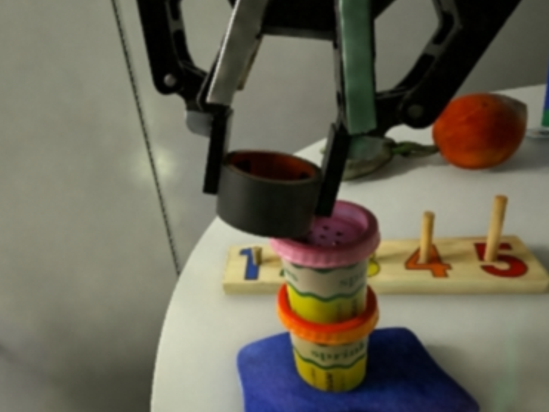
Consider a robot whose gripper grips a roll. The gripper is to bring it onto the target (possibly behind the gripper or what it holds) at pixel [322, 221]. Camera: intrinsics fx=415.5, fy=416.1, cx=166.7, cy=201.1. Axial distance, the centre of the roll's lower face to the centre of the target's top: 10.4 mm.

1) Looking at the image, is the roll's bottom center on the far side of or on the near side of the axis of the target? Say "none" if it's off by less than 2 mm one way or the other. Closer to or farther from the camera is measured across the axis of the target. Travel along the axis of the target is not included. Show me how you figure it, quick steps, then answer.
Bottom at (262, 214), target at (322, 221)
Gap along the axis ≈ 10.4 mm
Pushed straight on, it lands at (265, 233)
Its miss has a component of 8.0 px to the near side
Scale that way ≈ 1.09 px/mm
Offset = 8.0 / 1.09 = 7.3 mm
Answer: near side
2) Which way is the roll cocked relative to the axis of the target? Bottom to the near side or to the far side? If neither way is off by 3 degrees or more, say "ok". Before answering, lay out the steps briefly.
If it were straight, the roll would be seen about 60° from end-on
It's seen about 65° from end-on
Its tail end leans 65 - 60 = 5° to the far side, so its bottom points to the near side
Answer: near side
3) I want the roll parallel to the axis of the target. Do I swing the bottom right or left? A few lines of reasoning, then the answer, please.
Bottom at (262, 214)
20 mm back along its center line: (269, 176)
If it were straight, that would be at (258, 177)
The difference has a component of 11.5 px right
At about 2.23 px/mm, that's 11.5 / 2.23 = 5.2 mm
Its tail end leans asin(5.2 / 20) = 15° that way, so its bottom points left
Answer: right
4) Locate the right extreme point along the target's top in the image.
(378, 218)
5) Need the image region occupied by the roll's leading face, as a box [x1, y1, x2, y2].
[215, 194, 312, 239]
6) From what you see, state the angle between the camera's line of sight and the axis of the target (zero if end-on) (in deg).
59 degrees
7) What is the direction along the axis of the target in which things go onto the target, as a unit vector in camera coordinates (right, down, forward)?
[0.21, 0.87, 0.44]
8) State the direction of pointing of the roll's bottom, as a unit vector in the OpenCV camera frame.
[-0.07, 0.90, 0.42]
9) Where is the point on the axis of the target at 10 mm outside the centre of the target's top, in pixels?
(321, 203)
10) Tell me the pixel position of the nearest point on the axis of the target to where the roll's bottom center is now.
(321, 203)
